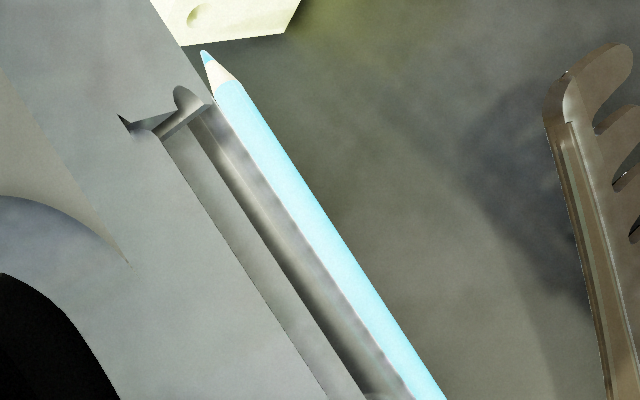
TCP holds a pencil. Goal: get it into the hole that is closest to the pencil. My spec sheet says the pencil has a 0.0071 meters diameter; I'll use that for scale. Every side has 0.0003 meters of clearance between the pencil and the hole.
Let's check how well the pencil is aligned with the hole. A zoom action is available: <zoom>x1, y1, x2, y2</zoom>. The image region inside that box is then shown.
<zoom>140, 0, 300, 160</zoom>
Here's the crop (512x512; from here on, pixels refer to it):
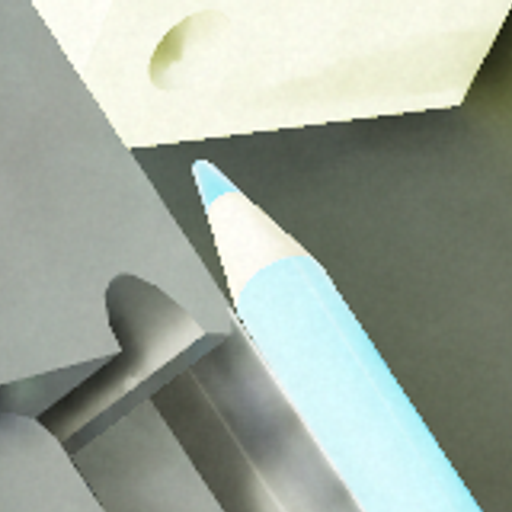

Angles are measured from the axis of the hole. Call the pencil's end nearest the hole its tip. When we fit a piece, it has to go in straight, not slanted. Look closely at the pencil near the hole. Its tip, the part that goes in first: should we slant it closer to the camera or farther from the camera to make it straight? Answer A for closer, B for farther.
A

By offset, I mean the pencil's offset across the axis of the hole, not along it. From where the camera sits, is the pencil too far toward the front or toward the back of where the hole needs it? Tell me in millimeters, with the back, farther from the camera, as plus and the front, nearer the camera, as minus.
+3.0 mm

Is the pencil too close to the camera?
No.

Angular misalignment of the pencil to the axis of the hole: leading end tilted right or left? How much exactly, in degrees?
7° right

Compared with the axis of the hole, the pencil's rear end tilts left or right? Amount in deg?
7° left

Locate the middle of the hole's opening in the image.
[190, 50]

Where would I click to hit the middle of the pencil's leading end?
[199, 163]

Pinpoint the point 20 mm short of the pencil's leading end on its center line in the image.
[312, 342]

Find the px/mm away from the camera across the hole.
7.6

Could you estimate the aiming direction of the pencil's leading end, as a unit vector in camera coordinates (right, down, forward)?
[-0.49, -0.74, 0.46]

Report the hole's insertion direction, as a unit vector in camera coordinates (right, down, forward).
[-0.63, -0.71, 0.30]

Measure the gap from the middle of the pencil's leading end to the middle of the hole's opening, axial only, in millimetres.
5.9

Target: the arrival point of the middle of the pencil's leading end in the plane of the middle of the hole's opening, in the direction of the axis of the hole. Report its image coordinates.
[154, 114]

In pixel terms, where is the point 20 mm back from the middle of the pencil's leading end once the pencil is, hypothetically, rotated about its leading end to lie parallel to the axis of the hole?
[357, 339]
